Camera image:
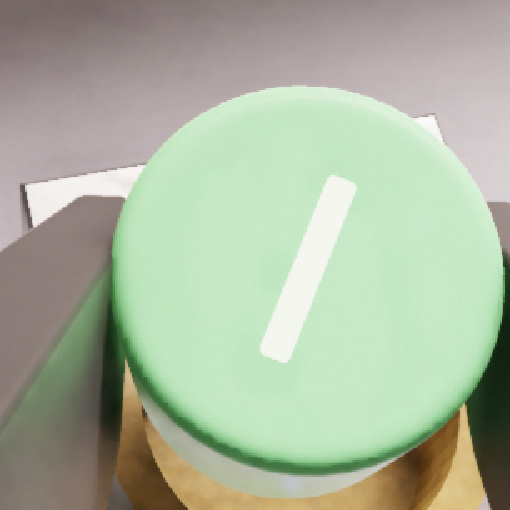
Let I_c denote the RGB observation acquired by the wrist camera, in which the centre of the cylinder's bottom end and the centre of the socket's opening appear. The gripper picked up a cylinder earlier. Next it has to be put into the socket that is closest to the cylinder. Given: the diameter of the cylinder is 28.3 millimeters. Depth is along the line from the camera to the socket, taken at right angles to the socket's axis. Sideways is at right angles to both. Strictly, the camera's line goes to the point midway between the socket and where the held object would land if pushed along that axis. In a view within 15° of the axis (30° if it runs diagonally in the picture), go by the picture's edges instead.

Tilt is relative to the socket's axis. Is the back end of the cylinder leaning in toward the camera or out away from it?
toward
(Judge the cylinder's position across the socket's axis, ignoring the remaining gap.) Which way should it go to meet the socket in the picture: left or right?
Right
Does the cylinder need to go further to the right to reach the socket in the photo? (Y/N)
Y
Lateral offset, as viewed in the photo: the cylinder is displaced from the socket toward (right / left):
Left
